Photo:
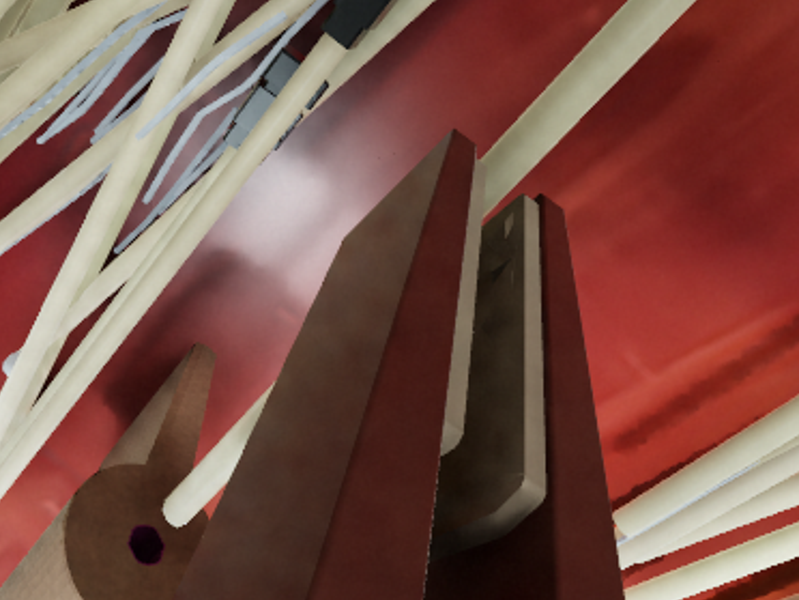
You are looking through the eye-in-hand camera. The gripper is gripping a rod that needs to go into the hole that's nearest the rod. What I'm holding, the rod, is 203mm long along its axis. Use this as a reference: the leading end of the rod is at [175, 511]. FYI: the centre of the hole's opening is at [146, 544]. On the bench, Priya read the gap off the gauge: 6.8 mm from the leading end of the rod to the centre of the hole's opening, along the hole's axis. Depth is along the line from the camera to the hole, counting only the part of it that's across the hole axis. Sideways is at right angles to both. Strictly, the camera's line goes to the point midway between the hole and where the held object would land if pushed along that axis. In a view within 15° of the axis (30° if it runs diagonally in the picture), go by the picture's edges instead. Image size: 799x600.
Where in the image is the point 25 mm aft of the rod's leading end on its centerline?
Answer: [258, 424]
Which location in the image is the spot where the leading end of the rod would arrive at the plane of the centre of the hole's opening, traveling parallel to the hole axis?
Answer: [156, 533]
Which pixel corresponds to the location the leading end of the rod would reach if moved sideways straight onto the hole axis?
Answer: [166, 522]
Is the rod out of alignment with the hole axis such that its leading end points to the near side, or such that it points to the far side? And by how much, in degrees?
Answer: 0.3 degrees to the far side
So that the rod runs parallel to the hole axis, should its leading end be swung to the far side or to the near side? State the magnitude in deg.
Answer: 0.3 degrees to the near side
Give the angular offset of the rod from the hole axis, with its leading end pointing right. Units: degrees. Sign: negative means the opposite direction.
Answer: -1.0
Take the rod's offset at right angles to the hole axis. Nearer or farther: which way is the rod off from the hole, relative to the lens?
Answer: Farther
